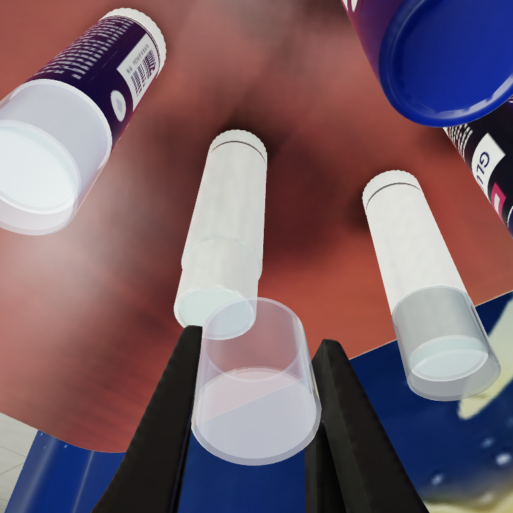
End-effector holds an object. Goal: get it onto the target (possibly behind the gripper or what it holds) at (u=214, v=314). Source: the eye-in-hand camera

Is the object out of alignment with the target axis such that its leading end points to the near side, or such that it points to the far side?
far side
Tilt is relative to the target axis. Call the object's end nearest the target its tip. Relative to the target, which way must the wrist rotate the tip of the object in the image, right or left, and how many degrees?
Right, 2 degrees
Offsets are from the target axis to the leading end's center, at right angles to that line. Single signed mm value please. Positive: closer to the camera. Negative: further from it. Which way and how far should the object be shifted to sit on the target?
-7.3
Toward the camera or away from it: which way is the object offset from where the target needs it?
Toward
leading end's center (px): (253, 341)
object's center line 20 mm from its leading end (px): (255, 402)
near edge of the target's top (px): (216, 285)
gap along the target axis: 13.5 mm
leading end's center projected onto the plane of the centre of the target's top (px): (255, 300)
